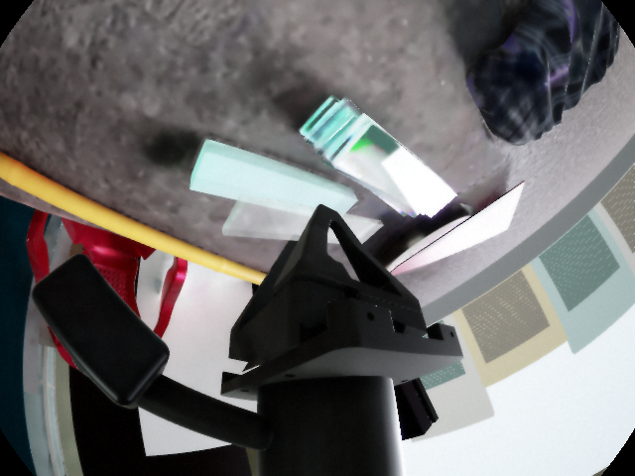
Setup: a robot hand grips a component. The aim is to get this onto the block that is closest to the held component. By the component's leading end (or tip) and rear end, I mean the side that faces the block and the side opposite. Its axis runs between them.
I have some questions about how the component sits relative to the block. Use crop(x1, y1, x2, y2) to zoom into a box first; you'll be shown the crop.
crop(140, 40, 460, 360)
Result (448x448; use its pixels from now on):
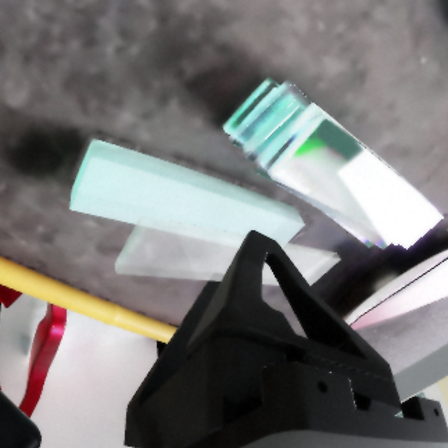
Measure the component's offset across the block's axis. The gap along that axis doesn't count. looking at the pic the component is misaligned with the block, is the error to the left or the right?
to the right
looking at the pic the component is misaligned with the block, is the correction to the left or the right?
to the left
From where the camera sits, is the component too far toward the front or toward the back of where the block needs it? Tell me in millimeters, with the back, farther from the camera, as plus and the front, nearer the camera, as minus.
+10 mm
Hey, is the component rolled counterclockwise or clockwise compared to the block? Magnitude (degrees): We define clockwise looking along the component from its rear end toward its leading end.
0°
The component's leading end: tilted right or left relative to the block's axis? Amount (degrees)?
left, 4°
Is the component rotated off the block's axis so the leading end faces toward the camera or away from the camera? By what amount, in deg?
toward, 5°
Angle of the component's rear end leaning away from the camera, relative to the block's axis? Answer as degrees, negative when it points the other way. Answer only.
+5
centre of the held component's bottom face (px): (245, 256)
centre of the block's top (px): (200, 216)
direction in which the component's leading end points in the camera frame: [-0.36, -0.81, 0.47]
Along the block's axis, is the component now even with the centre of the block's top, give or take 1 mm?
no
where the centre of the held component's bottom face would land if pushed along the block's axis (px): (232, 220)
